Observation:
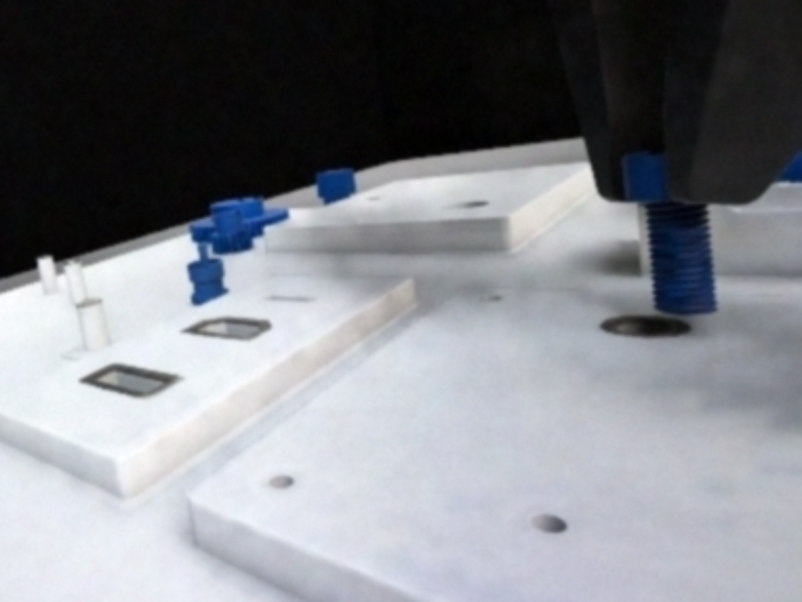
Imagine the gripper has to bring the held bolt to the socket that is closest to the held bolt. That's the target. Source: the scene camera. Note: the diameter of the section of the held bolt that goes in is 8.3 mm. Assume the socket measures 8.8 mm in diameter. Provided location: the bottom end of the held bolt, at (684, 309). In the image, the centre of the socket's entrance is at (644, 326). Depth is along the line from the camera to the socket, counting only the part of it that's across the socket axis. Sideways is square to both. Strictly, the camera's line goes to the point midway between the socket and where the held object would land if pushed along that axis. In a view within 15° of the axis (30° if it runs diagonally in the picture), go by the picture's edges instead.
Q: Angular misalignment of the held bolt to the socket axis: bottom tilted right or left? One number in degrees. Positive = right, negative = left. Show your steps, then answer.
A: Bottom at (684, 309)
10 mm back along its center line: (679, 254)
If it were straight, that would be at (682, 254)
The difference has a component of 3.1 px left
At about 7.88 px/mm, that's 3.1 / 7.88 = 0.4 mm
Its top leans asin(0.4 / 10) = 2° that way, so its bottom points right
=> 2
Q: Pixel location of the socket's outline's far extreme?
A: (644, 318)
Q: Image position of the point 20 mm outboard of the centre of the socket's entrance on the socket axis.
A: (639, 220)
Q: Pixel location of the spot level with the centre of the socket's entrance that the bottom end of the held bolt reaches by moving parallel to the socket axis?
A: (685, 330)
